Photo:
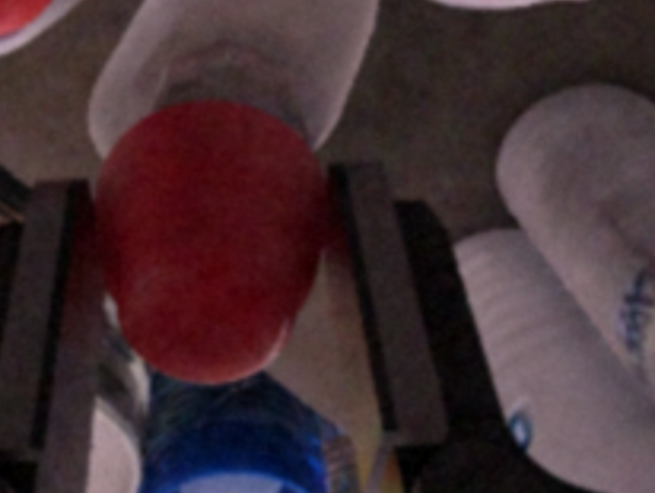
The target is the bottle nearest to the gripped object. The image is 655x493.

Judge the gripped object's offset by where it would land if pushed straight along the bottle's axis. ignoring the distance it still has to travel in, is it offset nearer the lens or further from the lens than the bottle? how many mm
further from the lens, 5.2 mm
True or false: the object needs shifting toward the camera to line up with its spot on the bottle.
True
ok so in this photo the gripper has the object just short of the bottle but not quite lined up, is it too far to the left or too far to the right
too far to the left
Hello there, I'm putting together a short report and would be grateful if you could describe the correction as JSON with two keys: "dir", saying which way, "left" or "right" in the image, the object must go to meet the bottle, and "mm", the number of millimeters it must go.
{"dir": "right", "mm": 1.6}
